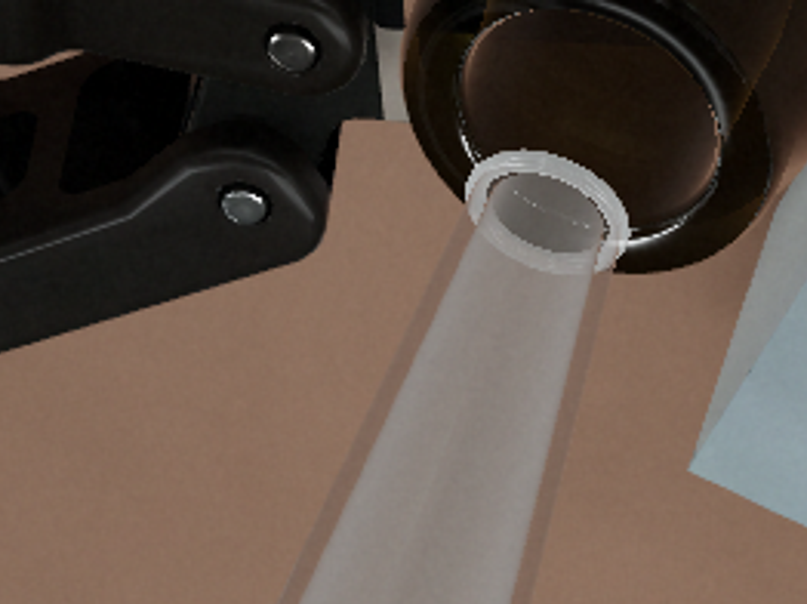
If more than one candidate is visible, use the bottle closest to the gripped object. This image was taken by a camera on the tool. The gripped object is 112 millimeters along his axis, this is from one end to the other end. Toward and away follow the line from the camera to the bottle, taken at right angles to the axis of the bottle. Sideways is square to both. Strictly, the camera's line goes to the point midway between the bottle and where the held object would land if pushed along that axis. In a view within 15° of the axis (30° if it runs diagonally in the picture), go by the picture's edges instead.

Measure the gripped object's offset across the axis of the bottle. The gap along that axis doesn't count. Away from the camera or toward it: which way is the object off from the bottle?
away

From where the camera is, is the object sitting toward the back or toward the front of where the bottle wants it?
back

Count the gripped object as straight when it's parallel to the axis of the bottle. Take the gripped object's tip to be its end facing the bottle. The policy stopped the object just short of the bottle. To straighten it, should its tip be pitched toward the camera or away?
Its tip should be pitched away from the camera.
